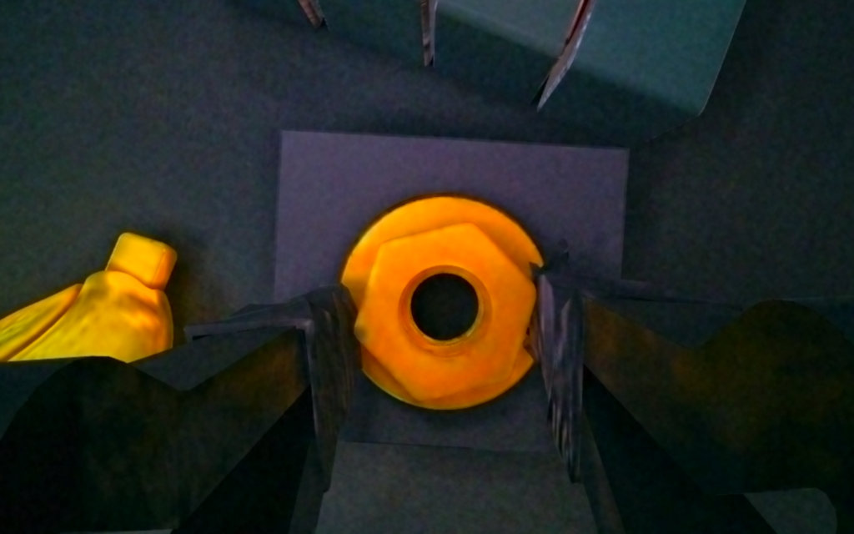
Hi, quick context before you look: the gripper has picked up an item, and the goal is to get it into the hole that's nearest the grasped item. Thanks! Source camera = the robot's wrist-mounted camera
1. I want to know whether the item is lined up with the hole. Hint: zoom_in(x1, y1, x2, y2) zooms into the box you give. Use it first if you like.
zoom_in(250, 120, 650, 520)
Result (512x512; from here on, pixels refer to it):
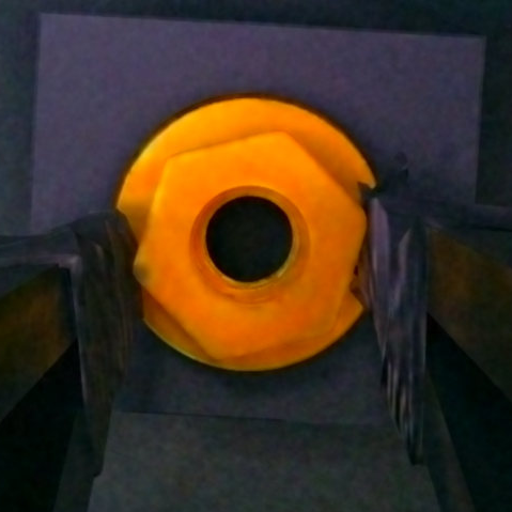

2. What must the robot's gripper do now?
It's lined up and straight, so slide it straight in.

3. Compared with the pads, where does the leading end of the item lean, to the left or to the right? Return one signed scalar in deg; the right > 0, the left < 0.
-1

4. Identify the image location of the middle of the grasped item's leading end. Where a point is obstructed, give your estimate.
[249, 234]

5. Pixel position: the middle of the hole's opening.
[247, 229]

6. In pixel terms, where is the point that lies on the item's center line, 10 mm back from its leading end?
[249, 243]

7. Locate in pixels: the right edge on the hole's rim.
[384, 229]

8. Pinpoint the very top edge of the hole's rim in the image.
[248, 93]

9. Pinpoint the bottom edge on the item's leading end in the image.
[249, 368]

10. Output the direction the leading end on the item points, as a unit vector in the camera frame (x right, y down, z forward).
[0.02, -0.05, 1.00]

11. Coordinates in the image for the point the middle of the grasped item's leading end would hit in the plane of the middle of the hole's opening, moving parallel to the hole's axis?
[248, 231]

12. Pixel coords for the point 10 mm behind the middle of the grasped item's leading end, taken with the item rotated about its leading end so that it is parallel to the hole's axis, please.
[250, 242]

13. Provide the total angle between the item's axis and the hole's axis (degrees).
1
